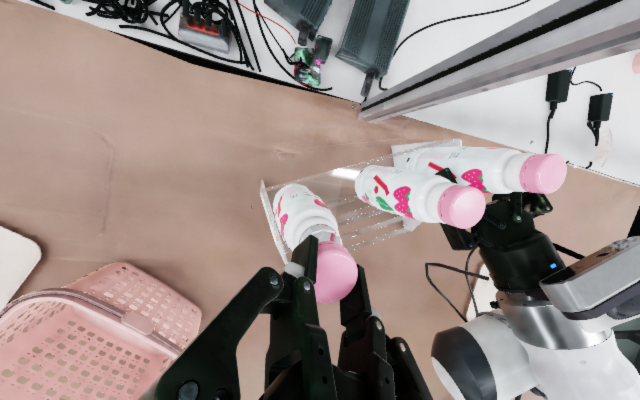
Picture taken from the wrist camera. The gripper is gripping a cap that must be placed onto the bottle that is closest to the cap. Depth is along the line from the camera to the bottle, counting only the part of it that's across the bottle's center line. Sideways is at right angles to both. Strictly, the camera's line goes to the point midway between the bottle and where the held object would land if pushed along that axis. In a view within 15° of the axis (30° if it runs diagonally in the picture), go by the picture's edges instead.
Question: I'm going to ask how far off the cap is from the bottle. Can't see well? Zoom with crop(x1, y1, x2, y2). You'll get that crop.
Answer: crop(270, 200, 380, 310)
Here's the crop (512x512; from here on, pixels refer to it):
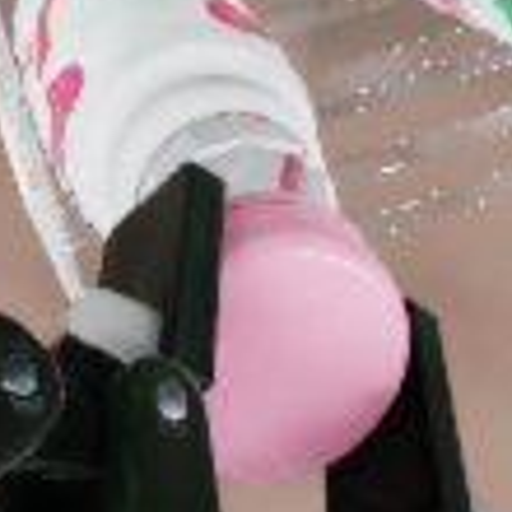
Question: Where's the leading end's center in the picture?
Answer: [255, 310]
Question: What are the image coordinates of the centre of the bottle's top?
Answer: [246, 231]
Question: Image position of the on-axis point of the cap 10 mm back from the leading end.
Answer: [272, 343]
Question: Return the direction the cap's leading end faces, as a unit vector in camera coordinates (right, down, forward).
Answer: [-0.23, -0.22, 0.95]
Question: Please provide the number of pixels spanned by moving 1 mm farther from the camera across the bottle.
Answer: 5.3
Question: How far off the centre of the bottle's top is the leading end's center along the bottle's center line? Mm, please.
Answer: 17.8 mm
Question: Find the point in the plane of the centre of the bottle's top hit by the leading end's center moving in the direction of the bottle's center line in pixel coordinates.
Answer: [229, 262]
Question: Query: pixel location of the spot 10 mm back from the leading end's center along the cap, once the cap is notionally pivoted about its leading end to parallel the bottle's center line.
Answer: [272, 341]
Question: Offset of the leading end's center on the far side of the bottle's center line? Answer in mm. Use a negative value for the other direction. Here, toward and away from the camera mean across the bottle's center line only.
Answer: +3.4
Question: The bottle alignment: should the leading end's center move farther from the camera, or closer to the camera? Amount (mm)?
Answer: 3.4 mm closer
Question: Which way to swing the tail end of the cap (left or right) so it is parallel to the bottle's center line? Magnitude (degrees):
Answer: 1 degree right
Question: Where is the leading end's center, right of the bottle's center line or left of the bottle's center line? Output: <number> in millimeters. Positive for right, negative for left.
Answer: -5.2
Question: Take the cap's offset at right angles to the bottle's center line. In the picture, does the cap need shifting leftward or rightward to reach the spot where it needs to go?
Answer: It needs shifting rightward.
